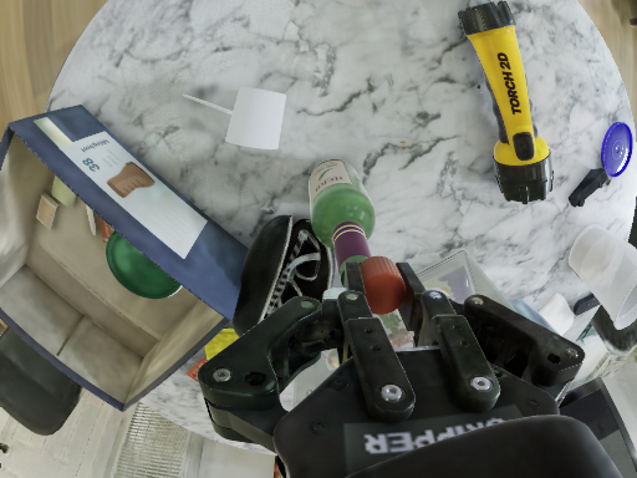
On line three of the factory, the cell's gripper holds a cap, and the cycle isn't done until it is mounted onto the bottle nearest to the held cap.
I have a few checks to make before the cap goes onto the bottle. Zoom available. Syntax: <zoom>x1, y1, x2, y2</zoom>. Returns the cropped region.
<zoom>310, 210, 440, 340</zoom>
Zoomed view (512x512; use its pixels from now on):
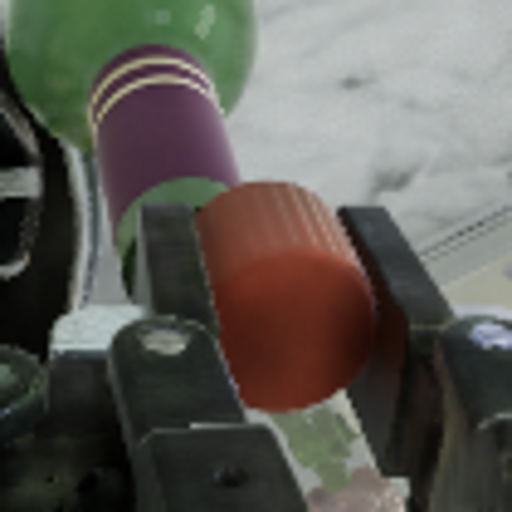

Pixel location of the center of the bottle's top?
(192, 268)

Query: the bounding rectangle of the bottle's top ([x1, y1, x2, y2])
[121, 207, 263, 324]

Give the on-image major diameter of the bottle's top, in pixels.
145 px

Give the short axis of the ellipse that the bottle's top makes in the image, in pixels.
114 px

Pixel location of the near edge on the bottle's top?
(174, 210)

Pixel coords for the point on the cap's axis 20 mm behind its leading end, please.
(286, 330)

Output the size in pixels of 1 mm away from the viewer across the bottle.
5.6

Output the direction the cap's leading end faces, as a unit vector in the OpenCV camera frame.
[0.01, -0.33, 0.94]

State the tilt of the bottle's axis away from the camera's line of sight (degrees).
37.9 degrees

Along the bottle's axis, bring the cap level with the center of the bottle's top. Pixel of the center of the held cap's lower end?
(257, 245)

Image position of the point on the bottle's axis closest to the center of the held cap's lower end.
(196, 281)

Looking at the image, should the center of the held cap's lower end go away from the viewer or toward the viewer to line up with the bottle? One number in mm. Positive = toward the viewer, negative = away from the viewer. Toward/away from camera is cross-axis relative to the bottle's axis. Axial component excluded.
-0.5

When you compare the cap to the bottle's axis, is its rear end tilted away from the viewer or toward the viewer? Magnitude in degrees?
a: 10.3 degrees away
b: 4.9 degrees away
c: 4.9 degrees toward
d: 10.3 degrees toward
d

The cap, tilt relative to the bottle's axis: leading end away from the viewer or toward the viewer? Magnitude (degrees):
away, 10.3 degrees

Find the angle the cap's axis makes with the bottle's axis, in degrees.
10.3 degrees
